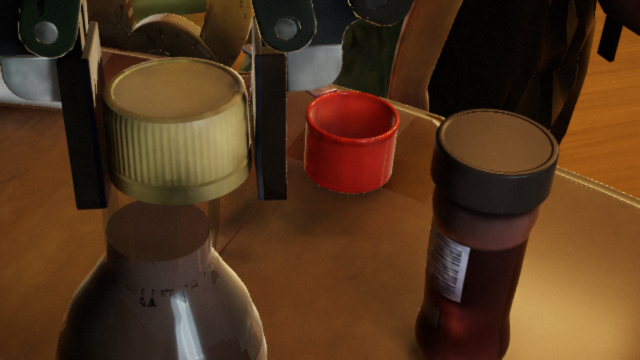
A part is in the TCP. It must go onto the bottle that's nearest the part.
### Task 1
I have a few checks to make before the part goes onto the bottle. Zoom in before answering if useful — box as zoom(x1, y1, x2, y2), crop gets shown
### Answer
zoom(60, 20, 330, 290)
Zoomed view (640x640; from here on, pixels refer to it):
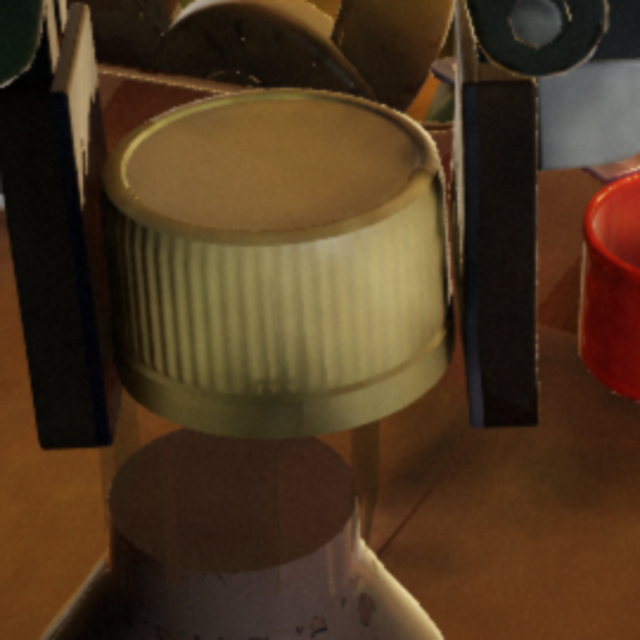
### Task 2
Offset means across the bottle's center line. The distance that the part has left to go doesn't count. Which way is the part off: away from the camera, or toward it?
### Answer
away
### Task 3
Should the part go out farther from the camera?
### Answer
No
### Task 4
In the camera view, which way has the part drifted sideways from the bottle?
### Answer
To the right
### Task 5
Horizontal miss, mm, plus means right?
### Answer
4.6 mm
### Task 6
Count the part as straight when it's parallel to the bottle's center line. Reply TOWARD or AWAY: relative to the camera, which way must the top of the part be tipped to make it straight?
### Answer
TOWARD
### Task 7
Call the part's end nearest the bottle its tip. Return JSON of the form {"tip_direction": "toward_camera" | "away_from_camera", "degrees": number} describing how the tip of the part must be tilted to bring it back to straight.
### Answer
{"tip_direction": "away_from_camera", "degrees": 3.8}
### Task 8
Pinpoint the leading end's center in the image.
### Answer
(285, 345)
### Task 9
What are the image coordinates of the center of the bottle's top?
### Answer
(238, 376)
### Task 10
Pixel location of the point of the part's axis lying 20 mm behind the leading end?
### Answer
(272, 163)
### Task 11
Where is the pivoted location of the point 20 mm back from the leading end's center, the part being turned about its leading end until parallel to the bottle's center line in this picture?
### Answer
(283, 170)
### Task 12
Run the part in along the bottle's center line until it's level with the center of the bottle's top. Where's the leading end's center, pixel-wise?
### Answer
(286, 365)
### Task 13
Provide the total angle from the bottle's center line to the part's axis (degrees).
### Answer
4.7°
